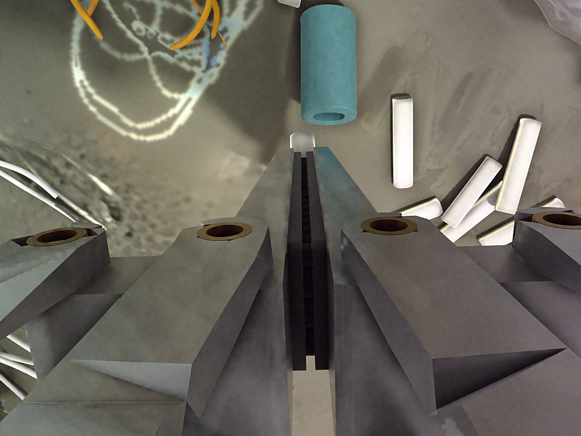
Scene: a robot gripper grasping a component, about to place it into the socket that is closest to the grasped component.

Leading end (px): [302, 136]
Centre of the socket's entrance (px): [328, 116]
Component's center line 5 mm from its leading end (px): [302, 149]
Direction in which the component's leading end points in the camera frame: [-0.03, -0.94, 0.35]
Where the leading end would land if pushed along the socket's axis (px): [302, 112]
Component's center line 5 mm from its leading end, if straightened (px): [302, 151]

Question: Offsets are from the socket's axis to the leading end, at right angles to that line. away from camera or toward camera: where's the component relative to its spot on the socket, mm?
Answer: toward camera, 4.5 mm

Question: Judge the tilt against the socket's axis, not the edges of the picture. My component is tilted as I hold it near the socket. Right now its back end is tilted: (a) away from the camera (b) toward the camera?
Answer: b

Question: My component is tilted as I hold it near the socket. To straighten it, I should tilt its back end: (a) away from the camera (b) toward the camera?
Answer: a

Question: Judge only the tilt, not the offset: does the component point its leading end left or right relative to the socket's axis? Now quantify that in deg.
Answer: 2° left

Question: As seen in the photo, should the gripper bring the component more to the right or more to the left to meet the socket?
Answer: It should bring it more to the right.

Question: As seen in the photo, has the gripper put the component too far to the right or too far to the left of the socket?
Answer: It has put it too far to the left.
